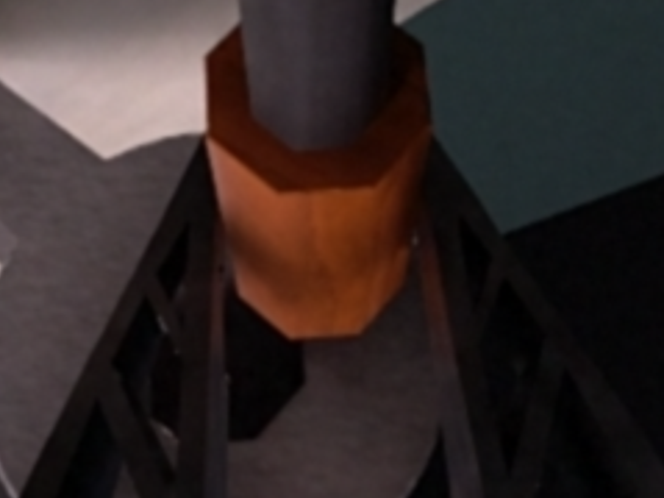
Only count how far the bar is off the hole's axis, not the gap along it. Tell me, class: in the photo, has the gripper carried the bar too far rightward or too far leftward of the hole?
It has carried it too far rightward.
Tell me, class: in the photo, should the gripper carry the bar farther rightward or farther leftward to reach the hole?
It should carry it farther leftward.
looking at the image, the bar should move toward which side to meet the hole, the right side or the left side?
the left side
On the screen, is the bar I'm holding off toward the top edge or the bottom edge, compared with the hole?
top
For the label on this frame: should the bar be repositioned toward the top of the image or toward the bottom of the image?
Bottom
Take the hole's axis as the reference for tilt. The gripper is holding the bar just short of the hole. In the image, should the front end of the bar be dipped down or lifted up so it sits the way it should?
up
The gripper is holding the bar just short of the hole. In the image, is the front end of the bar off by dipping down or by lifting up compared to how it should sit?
down
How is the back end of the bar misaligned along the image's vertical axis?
Tilted up
